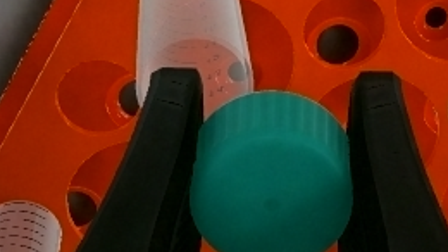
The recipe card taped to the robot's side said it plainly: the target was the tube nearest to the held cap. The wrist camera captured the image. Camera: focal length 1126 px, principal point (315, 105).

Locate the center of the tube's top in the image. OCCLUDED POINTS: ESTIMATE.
(195, 87)
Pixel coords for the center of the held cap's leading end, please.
(271, 163)
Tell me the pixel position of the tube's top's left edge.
(136, 94)
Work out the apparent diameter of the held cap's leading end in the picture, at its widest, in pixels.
162
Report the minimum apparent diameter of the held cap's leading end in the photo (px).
142
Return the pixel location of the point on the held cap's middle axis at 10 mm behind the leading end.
(271, 202)
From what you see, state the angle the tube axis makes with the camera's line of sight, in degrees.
26
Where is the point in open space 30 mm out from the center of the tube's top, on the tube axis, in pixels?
(203, 196)
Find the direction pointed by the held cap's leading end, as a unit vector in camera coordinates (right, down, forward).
[-0.03, -0.43, 0.90]
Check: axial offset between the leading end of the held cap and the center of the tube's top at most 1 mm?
no
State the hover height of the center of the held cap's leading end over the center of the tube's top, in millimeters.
18.0
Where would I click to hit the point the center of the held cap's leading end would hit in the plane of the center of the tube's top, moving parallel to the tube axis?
(260, 101)
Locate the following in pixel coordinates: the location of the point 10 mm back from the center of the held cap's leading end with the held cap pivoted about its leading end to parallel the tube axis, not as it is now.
(279, 203)
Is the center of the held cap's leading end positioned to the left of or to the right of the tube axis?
right
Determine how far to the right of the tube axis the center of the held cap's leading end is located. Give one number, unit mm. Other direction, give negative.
+9.1
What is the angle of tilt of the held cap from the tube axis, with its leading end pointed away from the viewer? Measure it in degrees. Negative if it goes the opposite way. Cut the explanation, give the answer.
+2
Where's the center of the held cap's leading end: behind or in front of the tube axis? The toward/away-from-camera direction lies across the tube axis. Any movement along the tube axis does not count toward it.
behind
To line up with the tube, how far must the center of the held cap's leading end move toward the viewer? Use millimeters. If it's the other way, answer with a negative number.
+3.6
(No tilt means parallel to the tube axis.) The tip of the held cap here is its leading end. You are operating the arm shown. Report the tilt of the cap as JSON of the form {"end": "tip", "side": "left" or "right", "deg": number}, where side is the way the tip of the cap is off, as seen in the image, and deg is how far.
{"end": "tip", "side": "right", "deg": 6}
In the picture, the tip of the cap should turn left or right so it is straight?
left
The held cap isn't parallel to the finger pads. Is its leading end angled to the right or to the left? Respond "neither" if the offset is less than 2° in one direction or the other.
neither
